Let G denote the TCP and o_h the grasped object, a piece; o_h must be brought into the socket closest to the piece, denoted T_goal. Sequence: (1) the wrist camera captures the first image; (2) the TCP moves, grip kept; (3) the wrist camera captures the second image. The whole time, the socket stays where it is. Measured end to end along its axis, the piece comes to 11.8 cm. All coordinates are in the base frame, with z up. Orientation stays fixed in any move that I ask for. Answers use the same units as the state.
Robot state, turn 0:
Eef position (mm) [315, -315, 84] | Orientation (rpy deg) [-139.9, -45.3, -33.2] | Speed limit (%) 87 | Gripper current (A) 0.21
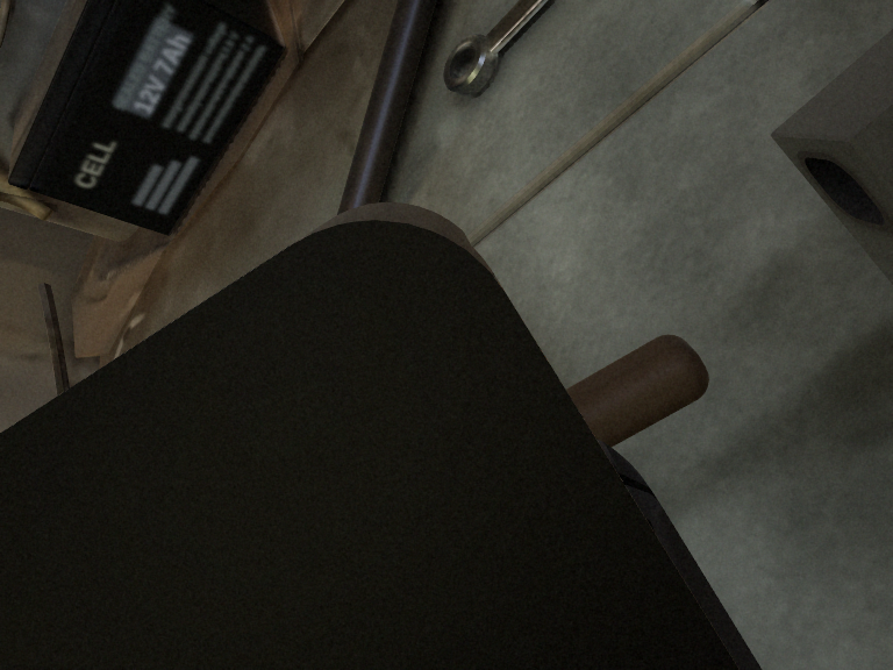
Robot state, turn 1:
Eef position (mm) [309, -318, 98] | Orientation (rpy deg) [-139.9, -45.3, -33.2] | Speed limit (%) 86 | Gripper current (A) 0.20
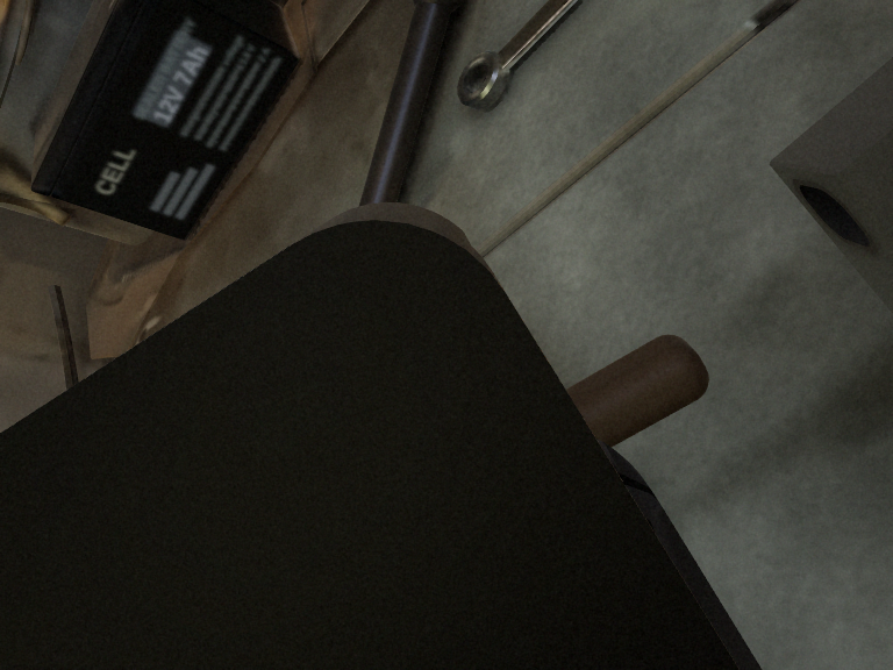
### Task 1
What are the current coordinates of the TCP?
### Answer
[309, -318, 98]
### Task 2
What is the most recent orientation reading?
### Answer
[-139.9, -45.3, -33.2]
